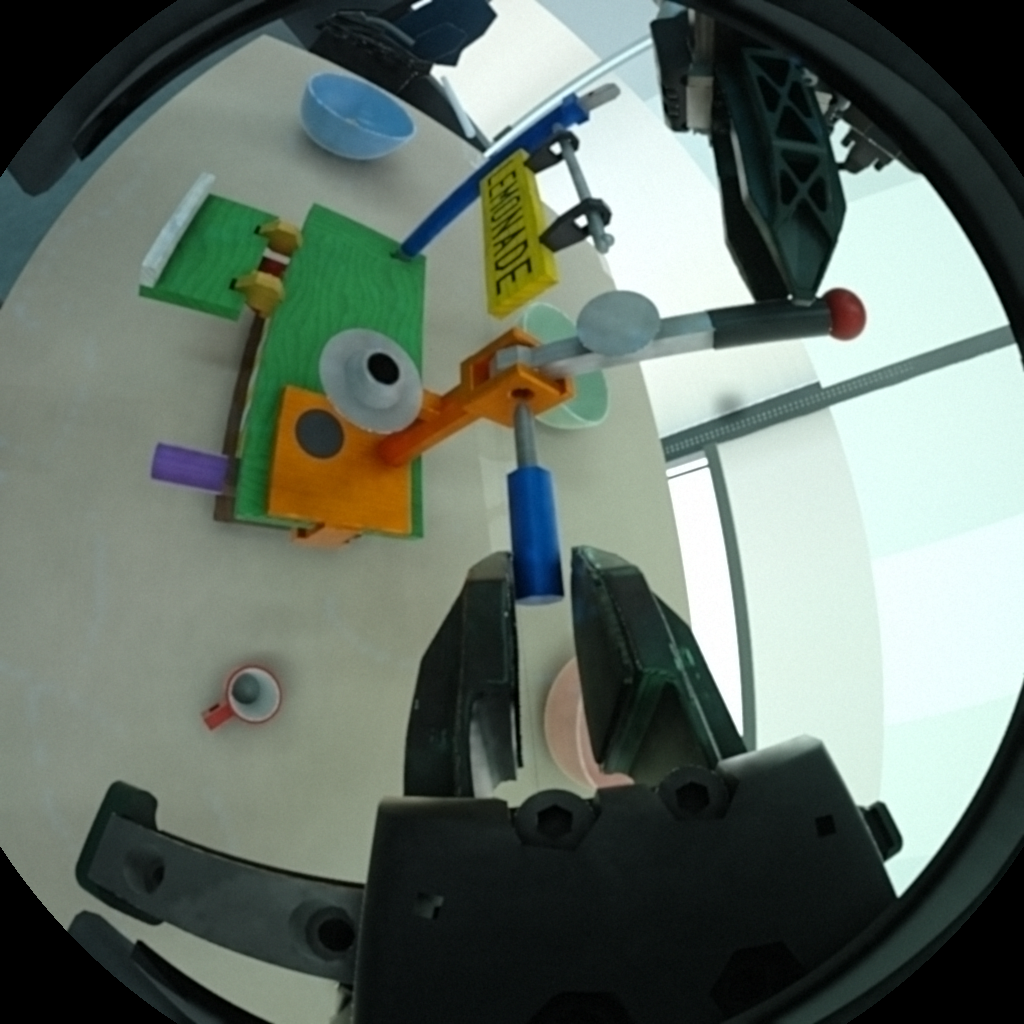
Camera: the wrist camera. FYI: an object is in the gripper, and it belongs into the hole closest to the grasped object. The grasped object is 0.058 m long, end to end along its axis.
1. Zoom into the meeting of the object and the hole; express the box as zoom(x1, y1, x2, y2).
zoom(450, 340, 600, 490)
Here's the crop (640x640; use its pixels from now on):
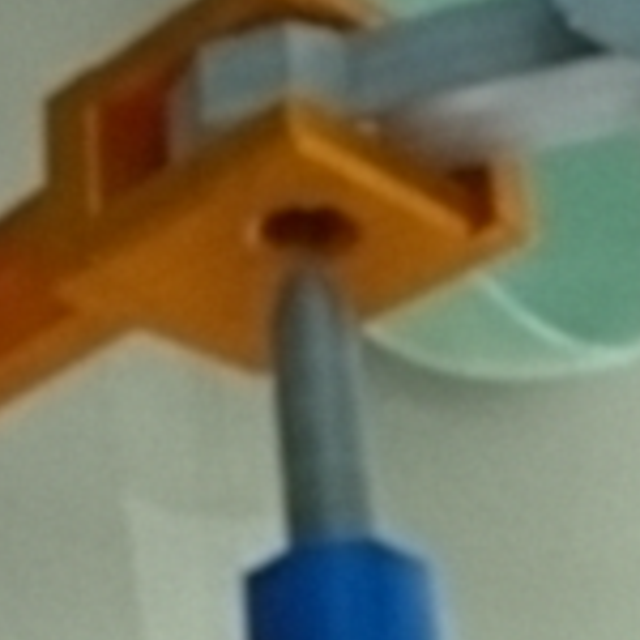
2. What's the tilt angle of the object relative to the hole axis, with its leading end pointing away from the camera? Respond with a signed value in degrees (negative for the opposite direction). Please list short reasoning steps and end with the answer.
If it were straight, the object would be seen about 61° from end-on
It's seen about 52° from end-on
Its rear end leans 61 - 52 = 9° towards the camera, so its leading end points away from the camera
Answer: 9
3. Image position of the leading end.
x=306, y=279
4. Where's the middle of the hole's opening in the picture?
x=304, y=233
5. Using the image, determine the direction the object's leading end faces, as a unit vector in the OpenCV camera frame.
[-0.06, -0.91, 0.40]
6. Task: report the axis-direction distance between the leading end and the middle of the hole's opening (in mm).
3.7
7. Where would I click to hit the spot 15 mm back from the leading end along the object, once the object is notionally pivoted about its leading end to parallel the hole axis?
x=324, y=473
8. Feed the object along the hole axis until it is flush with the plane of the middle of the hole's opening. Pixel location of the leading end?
x=302, y=235
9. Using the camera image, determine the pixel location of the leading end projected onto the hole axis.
x=308, y=277
